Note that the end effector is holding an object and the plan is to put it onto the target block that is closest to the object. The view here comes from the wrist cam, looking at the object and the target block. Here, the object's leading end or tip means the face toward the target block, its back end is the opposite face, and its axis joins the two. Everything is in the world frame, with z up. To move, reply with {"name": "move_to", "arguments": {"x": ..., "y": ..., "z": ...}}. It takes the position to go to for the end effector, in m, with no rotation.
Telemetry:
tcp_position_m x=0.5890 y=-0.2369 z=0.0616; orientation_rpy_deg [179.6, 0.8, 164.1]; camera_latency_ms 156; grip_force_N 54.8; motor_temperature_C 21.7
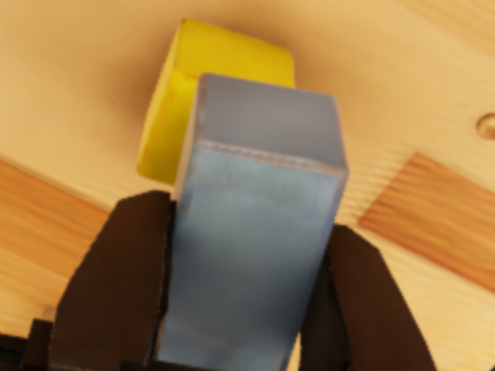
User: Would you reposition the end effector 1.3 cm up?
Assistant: {"name": "move_to", "arguments": {"x": 0.5890, "y": -0.2369, "z": 0.0746}}
